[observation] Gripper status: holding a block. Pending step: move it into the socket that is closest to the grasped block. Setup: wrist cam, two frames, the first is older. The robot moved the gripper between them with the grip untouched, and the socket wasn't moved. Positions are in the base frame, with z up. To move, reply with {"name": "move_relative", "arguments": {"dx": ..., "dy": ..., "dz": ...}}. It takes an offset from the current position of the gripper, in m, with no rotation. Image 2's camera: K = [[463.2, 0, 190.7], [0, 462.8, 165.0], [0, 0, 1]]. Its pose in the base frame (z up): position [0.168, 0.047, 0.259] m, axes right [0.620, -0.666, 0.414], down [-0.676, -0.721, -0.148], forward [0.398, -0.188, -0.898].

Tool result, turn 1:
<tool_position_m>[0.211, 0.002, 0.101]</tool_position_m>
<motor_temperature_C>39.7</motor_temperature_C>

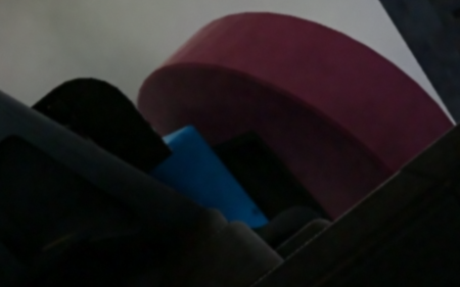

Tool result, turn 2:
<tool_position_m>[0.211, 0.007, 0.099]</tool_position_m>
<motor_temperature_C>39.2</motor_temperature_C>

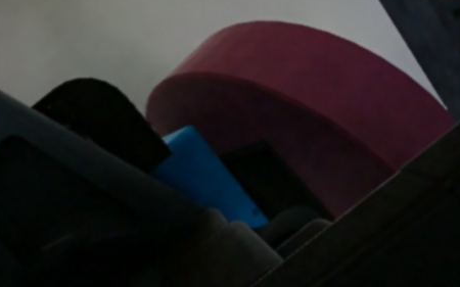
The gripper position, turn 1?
[0.211, 0.002, 0.101]
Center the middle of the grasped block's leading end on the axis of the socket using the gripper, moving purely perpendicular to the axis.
{"name": "move_relative", "arguments": {"dx": 0.000, "dy": -0.023, "dz": 0.000}}
